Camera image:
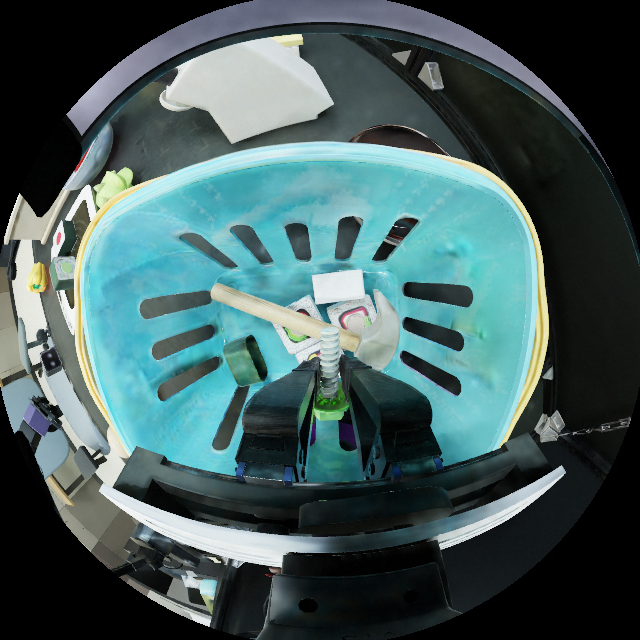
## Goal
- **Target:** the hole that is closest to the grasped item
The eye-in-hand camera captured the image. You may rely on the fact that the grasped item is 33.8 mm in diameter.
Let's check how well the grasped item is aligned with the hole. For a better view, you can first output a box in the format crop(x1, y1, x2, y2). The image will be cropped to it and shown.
crop(210, 280, 520, 590)
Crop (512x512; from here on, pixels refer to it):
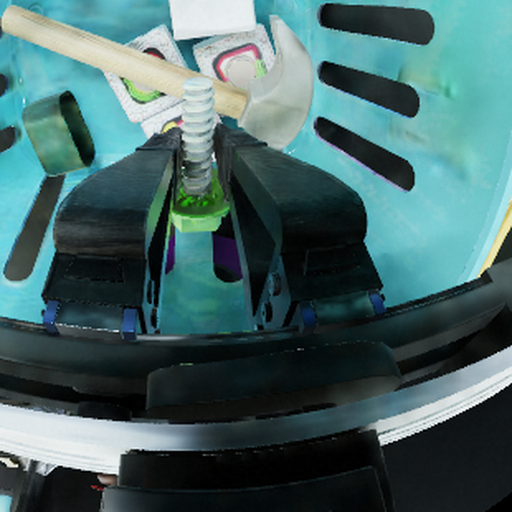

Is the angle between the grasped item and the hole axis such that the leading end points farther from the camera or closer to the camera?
farther

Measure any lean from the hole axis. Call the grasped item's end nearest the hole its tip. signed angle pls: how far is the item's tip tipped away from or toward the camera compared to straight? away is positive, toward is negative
+8.6°

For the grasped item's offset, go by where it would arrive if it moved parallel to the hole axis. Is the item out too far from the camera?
No

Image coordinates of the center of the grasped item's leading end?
(196, 213)

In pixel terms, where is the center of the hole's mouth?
(202, 285)

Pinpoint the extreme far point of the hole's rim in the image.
(202, 264)

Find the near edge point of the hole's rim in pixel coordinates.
(202, 309)

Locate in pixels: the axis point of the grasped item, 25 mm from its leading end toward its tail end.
(197, 164)

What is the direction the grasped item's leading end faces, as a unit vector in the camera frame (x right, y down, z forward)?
[0.01, 0.95, 0.32]

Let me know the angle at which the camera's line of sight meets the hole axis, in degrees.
45.8

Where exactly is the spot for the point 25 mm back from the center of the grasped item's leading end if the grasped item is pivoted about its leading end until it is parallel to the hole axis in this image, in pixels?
(196, 159)

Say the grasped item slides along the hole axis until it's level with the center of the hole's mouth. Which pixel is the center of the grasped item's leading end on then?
(195, 304)
